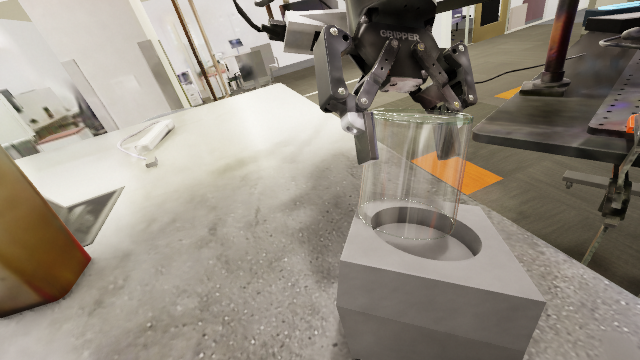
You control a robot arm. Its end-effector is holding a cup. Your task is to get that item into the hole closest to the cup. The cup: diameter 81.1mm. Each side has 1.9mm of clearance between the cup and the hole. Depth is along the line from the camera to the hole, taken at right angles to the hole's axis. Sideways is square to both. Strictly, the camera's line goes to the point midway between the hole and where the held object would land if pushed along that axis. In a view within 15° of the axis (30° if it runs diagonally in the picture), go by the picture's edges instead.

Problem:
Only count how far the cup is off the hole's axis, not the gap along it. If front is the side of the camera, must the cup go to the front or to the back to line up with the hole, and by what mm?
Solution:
To the front, 13.7 mm.

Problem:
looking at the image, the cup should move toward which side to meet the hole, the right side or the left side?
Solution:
the right side
